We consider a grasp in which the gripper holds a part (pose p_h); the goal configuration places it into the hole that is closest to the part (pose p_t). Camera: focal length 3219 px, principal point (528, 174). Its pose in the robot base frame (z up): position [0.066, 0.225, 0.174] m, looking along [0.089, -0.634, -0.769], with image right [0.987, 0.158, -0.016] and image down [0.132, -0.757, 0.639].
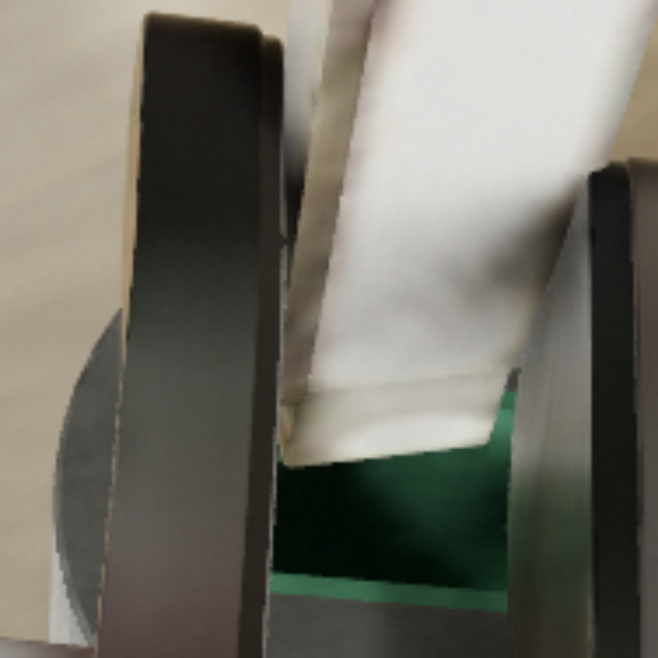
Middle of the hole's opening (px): (414, 493)
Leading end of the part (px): (380, 420)
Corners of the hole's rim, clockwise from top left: (261, 379), (584, 420), (570, 609), (237, 568)
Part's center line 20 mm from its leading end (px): (416, 264)
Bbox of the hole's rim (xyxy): [237, 379, 584, 609]
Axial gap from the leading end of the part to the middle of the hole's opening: 7.5 mm
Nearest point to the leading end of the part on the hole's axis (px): (429, 442)
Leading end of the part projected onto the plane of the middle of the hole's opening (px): (367, 472)
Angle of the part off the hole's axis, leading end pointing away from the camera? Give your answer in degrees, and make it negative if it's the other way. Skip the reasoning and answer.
+1
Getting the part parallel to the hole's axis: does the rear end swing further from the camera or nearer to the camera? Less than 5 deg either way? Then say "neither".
neither
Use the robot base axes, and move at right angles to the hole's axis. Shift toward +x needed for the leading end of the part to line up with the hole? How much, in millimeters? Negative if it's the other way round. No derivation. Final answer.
+2.8
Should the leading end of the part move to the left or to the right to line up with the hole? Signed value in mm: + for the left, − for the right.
-2.9
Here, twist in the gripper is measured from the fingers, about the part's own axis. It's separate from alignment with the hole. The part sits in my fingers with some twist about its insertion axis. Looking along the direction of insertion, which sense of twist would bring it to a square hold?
Clockwise
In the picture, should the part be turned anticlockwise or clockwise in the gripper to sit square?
clockwise
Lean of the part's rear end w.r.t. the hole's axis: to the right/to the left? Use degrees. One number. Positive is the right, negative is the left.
0
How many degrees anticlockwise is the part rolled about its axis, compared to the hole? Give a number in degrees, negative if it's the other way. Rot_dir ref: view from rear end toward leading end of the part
+15
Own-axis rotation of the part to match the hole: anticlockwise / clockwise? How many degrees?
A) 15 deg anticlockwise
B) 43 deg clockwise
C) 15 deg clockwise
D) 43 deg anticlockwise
C
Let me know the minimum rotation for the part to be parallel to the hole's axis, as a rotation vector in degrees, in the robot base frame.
[0, 0, 0]
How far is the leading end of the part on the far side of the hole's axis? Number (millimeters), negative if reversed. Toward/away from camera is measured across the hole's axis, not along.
+0.5
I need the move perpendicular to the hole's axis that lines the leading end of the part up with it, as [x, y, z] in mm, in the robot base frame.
[2.8, -0.3, 0.8]
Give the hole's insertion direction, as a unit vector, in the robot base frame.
[0.00, -0.92, -0.38]
